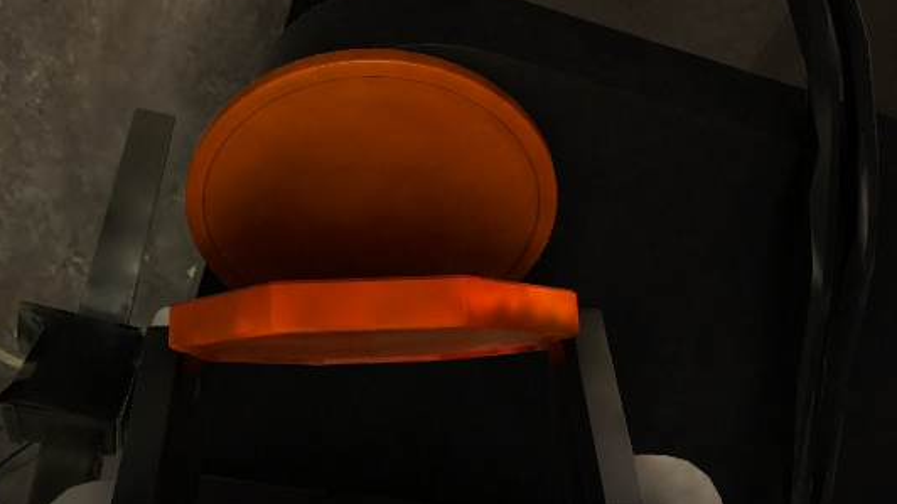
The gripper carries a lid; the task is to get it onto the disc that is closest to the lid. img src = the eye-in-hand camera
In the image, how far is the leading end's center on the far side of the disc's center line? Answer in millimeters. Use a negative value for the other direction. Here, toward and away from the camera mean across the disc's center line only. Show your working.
Leading end at [375, 307], disc at [371, 218]
Gap along the axis ≈ 17.4 mm
Pushed straight on, it lands at [374, 235]
Its miss has a component of 17.2 px away from the camera
Scale that way ≈ 4.02 px/mm
Offset = 17.2 / 4.02 = 4.3 mm
Final answer: 4.3
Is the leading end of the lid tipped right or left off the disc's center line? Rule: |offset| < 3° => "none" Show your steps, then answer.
Leading end at [375, 307]
10 mm back along its center line: [377, 367]
If it were straight, that would be at [376, 354]
The difference has a component of 0.6 px right
At about 6.11 px/mm, that's 0.6 / 6.11 = 0.1 mm
Its rear end leans asin(0.1 / 10) = 1° that way, so its leading end points left
Final answer: none
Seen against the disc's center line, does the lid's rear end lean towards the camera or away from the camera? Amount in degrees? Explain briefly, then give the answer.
If it were straight, the lid would be seen about 49° from end-on
It's seen about 82° from end-on
Its rear end leans 82 - 49 = 33° away from the camera, so its leading end points towards the camera
Final answer: 33° away
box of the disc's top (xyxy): [184, 60, 557, 337]
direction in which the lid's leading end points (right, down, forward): [-0.03, -0.98, 0.19]
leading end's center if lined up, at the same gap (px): [373, 290]
